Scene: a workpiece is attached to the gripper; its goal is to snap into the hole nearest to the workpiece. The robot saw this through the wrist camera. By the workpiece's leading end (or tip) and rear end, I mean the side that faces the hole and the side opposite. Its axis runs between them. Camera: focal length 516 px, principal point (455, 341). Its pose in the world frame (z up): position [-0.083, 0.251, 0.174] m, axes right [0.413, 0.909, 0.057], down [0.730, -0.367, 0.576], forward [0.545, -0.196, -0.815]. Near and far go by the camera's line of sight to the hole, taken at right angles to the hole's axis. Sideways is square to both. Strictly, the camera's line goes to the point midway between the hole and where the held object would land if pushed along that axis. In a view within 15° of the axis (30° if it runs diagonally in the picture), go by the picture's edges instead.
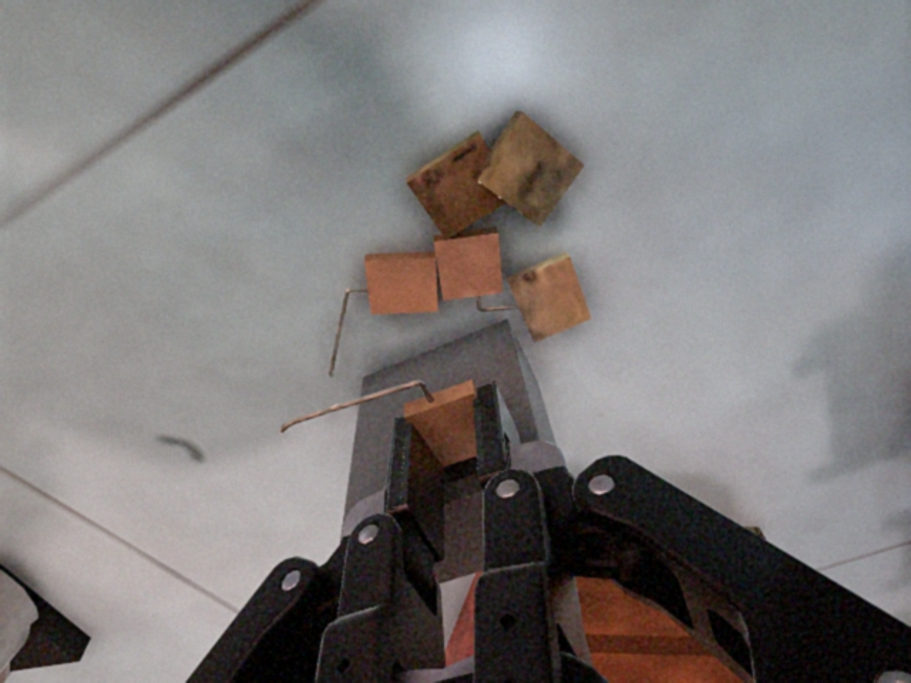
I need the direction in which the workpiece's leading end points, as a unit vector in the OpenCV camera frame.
[0.38, 0.71, 0.59]

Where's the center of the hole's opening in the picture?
(476, 461)

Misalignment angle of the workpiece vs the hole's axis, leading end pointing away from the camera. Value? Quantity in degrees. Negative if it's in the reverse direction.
3

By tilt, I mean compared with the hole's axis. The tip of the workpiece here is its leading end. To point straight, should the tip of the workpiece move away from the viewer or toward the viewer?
toward

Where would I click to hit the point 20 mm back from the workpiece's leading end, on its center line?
(444, 409)

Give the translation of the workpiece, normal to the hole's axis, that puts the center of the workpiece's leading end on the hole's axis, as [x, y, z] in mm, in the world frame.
[0.0, 0.3, 1.8]

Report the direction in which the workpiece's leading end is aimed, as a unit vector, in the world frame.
[1.00, -0.03, -0.05]

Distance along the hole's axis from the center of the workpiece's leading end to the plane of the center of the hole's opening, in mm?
3.4 mm

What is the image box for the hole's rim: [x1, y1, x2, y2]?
[439, 437, 516, 485]

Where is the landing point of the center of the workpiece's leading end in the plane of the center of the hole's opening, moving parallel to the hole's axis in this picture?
(475, 457)

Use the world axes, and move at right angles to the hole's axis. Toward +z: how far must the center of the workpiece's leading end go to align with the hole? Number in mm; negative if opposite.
1.8

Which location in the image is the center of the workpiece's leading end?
(470, 450)

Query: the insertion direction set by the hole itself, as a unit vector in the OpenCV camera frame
[0.41, 0.73, 0.54]

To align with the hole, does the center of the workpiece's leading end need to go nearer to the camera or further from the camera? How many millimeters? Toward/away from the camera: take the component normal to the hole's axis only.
nearer, 1.8 mm
